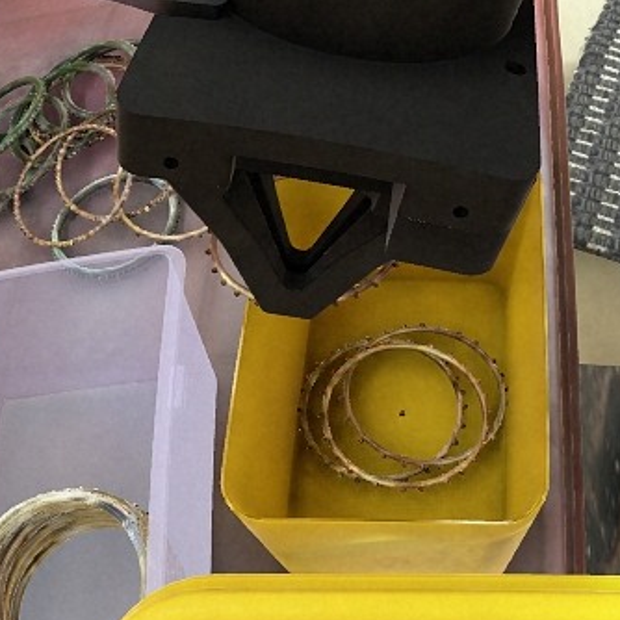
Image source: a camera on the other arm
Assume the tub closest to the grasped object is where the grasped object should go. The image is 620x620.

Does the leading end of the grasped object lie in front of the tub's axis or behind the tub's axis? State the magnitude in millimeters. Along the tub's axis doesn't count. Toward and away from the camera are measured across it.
Behind, 27 mm

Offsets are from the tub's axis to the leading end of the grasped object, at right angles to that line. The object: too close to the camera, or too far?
Too far

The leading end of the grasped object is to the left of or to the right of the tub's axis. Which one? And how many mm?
Left, 21 mm

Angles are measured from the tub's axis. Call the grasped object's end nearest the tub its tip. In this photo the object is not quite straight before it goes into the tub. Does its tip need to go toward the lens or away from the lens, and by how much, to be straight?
Away from the lens, 5°

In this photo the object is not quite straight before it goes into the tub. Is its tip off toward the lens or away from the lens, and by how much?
Toward the lens, 5°

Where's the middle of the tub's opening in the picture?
(394, 310)

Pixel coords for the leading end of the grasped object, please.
(307, 236)

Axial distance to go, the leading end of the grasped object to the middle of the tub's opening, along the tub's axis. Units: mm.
4 mm

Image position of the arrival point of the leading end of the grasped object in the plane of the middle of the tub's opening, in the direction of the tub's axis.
(308, 244)

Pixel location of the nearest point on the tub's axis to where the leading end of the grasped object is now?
(393, 302)
